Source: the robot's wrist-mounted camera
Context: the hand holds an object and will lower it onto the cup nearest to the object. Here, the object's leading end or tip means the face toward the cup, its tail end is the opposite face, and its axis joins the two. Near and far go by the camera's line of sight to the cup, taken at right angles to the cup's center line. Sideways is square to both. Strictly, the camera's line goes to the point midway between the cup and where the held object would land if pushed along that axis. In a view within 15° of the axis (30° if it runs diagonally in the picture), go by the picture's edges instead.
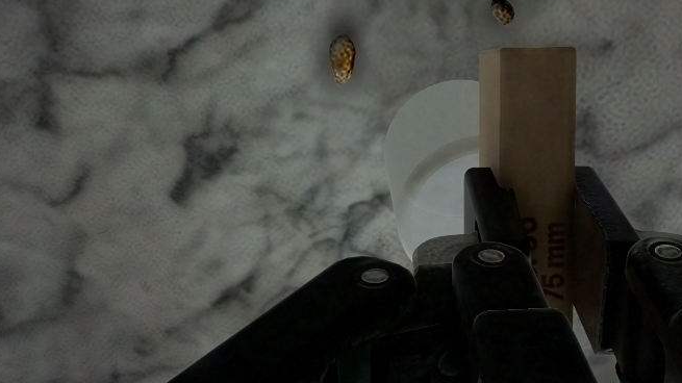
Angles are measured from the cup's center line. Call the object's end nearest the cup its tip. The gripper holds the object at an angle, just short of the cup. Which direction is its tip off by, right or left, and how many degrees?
Left, 6 degrees
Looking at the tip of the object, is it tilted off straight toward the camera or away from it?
Away
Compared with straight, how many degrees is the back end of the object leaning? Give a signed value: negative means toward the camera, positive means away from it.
-16°
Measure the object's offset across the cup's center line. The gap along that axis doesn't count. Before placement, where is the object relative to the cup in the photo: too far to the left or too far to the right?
It's too far to the right.
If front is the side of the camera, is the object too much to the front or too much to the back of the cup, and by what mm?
Too much to the front, 13 mm.
